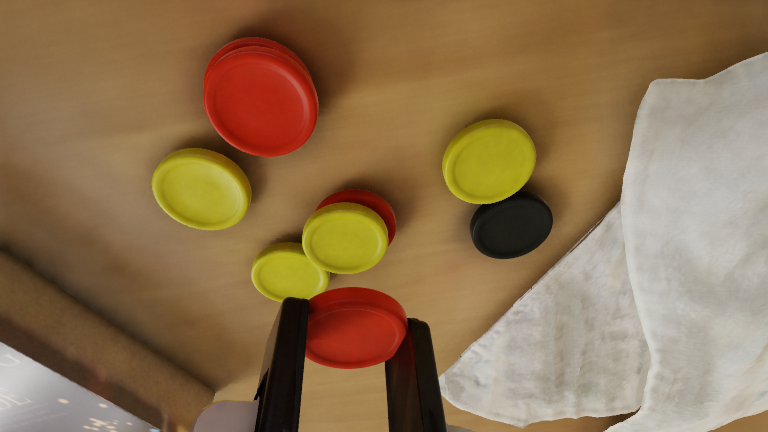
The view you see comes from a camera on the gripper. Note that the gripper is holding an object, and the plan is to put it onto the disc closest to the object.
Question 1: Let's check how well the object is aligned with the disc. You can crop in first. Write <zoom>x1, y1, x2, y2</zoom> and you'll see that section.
<zoom>220, 80, 530, 390</zoom>
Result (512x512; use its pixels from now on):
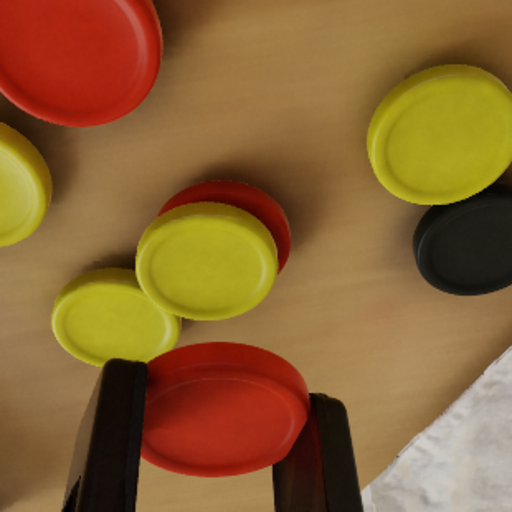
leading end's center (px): [216, 400]
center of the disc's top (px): [207, 272]
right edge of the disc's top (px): [278, 273]
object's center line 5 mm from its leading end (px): [217, 425]
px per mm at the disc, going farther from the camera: 3.3
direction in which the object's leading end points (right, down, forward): [-0.07, -0.63, 0.77]
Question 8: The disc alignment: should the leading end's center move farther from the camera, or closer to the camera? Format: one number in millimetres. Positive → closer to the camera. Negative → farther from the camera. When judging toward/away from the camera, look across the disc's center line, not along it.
-5.5
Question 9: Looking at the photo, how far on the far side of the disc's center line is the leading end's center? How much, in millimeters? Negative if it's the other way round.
-5.5
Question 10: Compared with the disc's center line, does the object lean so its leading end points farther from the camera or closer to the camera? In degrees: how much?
1° closer
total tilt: 1°
